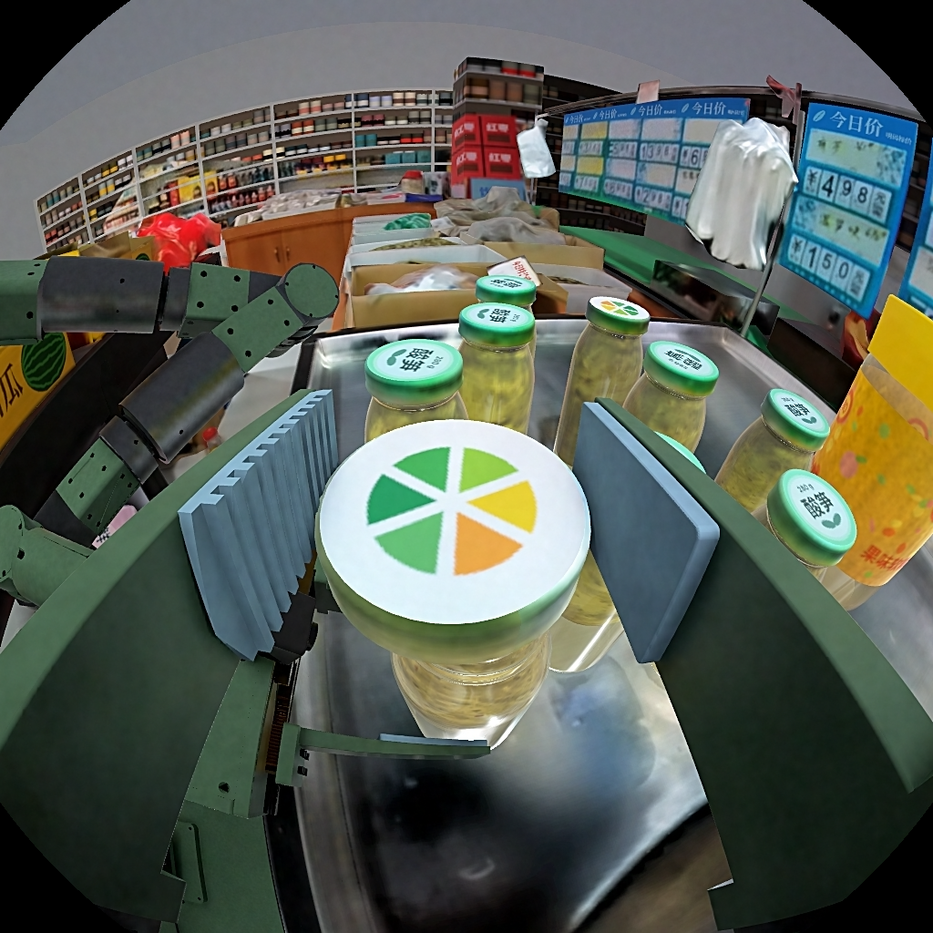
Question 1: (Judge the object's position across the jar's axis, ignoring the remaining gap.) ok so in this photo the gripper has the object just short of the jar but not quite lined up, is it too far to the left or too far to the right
too far to the left
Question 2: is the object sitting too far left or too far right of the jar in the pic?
too far left
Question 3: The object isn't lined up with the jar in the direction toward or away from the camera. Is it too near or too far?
Too near
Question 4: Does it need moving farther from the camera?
Yes.
